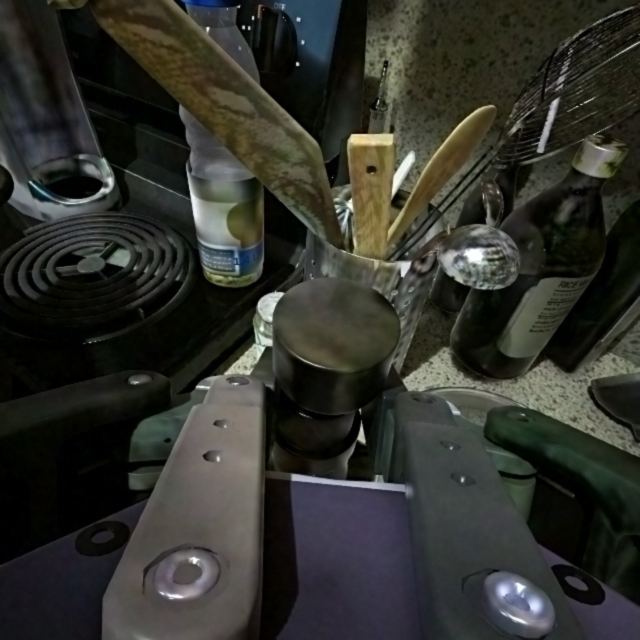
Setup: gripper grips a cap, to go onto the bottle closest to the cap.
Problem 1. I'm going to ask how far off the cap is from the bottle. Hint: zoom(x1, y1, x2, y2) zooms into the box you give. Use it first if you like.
zoom(210, 260, 410, 460)
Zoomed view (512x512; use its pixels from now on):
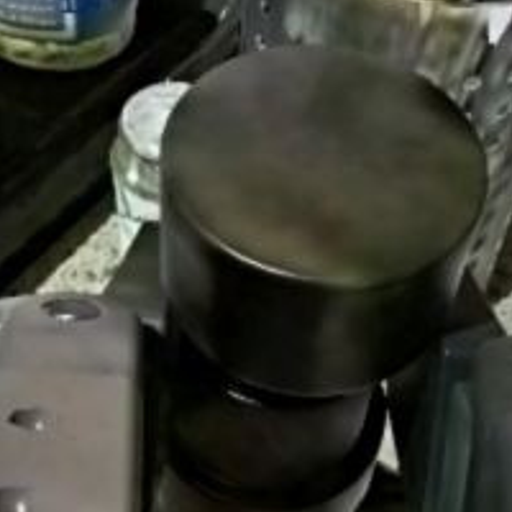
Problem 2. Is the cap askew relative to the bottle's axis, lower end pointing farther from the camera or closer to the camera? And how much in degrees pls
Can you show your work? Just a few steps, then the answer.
Lower end at (306, 274)
10 mm back along its center line: (315, 212)
If it were straight, that would be at (316, 211)
The difference has a component of 1.7 px closer to the camera
At about 7.65 px/mm, that's 1.7 / 7.65 = 0.2 mm
Its upper end leans asin(0.2 / 10) = 1° that way, so its lower end points farther from the camera
Answer: farther, 1°
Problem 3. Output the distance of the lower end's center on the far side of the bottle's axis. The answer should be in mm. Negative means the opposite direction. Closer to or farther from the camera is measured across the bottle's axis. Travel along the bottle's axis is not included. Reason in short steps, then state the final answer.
Lower end at (306, 274), bottle at (279, 313)
Gap along the axis ≈ 11.1 mm
Pushed straight on, it lands at (296, 335)
Its miss has a component of 19.5 px closer to the camera
Scale that way ≈ 7.3 px/mm
Offset = 19.5 / 7.3 = 2.7 mm
Answer: -2.7
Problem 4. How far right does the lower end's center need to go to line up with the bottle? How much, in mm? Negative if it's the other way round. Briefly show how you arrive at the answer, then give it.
Lower end at (306, 274), bottle at (279, 313)
Gap along the axis ≈ 11.1 mm
Pushed straight on, it lands at (296, 335)
Its miss has a component of 19.7 px right
Scale that way ≈ 8.86 px/mm
Offset = 19.7 / 8.86 = 2.2 mm
Answer: -2.2
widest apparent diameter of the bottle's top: 217 px
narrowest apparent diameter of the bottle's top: 176 px
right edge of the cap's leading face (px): (448, 295)
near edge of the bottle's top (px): (264, 408)
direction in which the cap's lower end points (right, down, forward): [-0.08, 0.68, 0.73]
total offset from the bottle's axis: 3.5 mm
